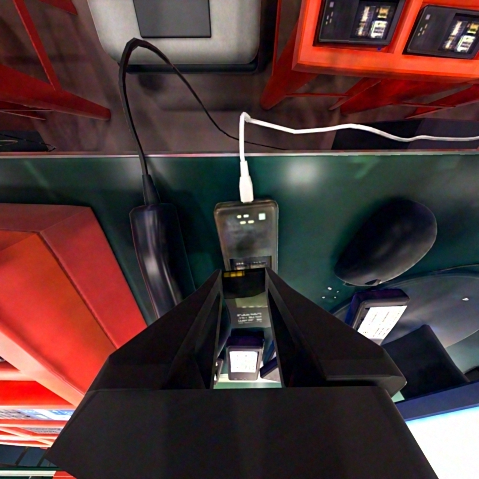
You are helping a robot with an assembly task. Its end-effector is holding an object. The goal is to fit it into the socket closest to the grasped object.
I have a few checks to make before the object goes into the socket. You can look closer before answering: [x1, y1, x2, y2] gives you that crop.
[180, 200, 320, 340]
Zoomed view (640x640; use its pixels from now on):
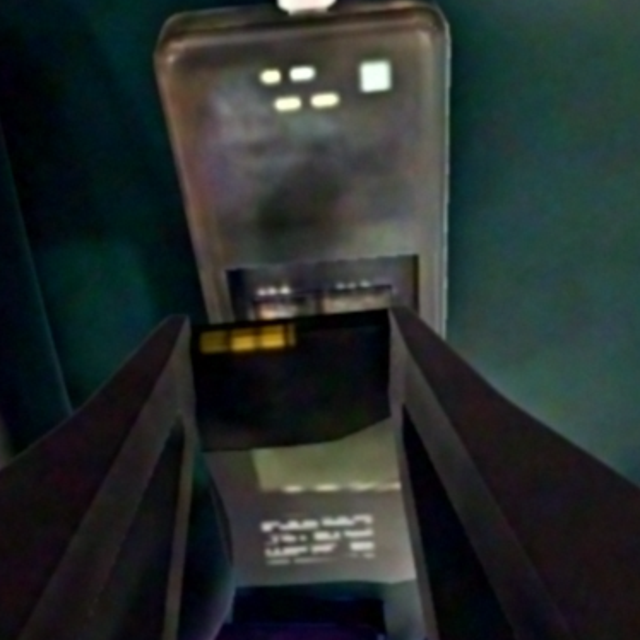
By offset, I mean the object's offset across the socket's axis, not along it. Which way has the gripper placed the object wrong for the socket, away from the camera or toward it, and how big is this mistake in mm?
Toward the camera, 9 mm.
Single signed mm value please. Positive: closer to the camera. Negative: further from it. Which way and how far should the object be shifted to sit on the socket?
-9
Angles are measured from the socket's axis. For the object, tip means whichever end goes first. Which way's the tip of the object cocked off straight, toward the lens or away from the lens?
Away
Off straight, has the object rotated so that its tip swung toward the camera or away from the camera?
Away from the camera
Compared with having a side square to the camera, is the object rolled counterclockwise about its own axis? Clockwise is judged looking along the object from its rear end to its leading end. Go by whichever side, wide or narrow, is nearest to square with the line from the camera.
yes
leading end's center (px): (303, 435)
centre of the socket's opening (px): (331, 365)
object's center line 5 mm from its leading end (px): (303, 458)
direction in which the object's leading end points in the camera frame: [0.01, -0.46, 0.89]
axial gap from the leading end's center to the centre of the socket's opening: 24 mm
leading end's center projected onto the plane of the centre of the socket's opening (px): (299, 336)
